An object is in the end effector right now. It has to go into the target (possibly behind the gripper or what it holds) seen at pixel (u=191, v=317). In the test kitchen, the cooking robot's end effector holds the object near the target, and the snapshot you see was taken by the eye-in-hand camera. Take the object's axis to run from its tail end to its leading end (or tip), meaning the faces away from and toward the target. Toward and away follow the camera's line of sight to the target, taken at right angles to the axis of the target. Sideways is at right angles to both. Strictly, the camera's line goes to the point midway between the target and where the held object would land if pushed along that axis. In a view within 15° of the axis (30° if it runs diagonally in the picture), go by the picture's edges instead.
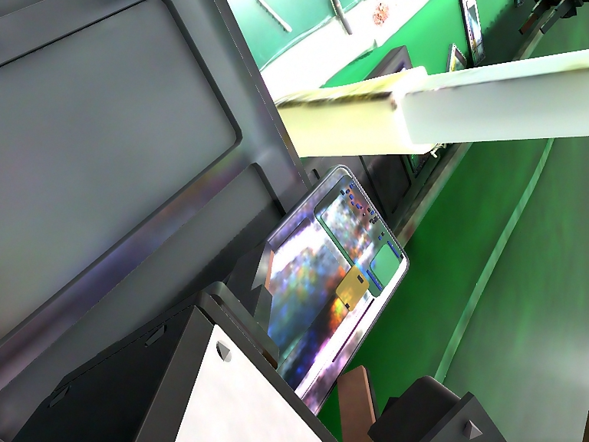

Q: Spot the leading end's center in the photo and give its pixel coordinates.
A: (289, 319)
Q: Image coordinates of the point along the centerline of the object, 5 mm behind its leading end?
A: (295, 319)
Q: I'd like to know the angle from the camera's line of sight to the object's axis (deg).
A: 35°
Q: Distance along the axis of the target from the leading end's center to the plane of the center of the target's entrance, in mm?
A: 46.6 mm
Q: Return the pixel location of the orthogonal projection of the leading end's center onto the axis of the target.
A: (249, 336)
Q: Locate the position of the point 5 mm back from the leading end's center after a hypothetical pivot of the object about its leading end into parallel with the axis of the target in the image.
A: (297, 321)
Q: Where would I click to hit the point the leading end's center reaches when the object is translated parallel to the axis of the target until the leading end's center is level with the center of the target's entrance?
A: (231, 303)
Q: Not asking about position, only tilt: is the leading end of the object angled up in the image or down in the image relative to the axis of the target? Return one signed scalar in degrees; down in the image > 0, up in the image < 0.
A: 6
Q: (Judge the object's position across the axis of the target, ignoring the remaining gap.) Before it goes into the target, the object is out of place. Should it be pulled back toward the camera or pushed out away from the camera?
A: Pulled back
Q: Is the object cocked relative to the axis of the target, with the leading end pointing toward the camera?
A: No
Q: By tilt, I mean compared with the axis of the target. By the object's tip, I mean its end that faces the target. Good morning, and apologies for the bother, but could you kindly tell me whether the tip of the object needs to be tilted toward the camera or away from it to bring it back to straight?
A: Toward
